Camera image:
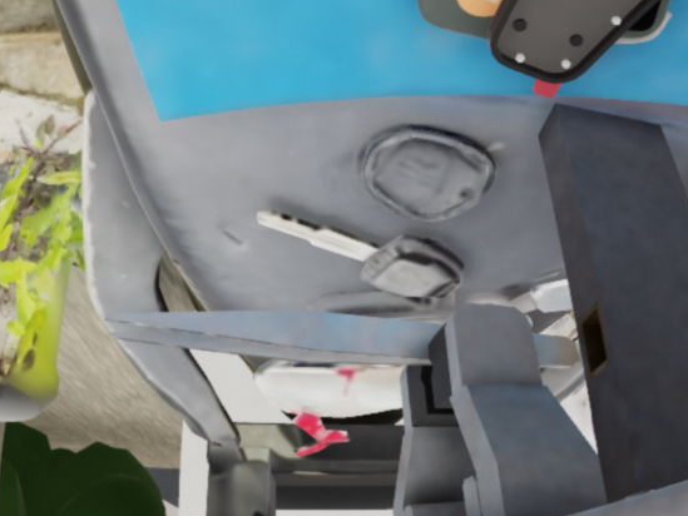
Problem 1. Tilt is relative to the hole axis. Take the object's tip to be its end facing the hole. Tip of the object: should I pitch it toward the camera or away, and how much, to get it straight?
Toward, 10°

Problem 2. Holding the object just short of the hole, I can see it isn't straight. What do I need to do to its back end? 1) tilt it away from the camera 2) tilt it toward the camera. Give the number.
1

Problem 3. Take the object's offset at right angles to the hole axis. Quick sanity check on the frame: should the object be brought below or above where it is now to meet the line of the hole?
Above

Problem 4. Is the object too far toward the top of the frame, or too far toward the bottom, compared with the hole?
Too far toward the bottom

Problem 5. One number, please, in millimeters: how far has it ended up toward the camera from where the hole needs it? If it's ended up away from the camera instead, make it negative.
-5.0 mm
